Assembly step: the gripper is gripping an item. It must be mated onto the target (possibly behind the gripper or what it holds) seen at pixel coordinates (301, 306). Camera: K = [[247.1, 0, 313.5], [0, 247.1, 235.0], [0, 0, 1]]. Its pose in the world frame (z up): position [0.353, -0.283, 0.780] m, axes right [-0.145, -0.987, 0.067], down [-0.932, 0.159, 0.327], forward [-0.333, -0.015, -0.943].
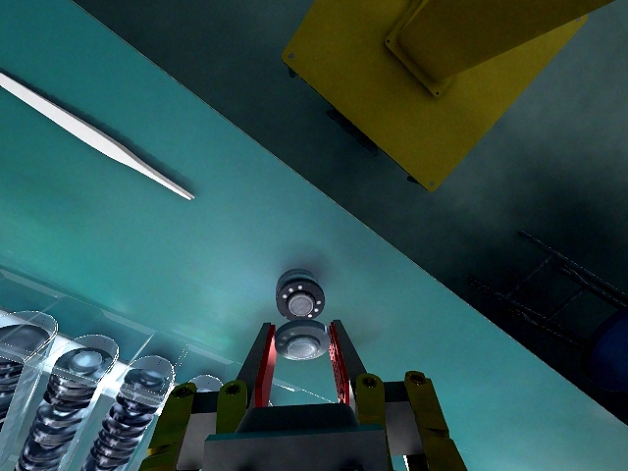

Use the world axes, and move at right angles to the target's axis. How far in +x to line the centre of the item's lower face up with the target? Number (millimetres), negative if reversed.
+7
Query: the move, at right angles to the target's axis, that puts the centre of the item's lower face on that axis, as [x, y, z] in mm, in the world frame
[6.8, -0.6, 0.0]
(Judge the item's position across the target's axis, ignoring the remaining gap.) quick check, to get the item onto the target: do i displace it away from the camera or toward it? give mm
toward the camera, 7 mm
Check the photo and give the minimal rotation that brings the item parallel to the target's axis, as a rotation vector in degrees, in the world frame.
[2, 14, 0]
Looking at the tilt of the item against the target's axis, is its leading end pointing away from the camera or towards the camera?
towards
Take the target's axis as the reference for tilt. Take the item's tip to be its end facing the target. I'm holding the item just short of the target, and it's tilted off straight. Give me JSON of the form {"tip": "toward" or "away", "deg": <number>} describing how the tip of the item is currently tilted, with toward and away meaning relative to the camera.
{"tip": "toward", "deg": 14}
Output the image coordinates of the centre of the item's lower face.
(302, 337)
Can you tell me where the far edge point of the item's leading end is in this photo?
(302, 353)
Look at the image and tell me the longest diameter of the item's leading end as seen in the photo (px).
56
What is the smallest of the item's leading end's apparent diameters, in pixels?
35
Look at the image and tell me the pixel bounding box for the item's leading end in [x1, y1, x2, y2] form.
[274, 318, 330, 353]
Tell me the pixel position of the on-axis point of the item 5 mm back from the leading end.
(302, 344)
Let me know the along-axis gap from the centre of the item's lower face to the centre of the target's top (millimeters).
23
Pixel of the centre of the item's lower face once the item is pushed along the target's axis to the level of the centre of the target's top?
(301, 314)
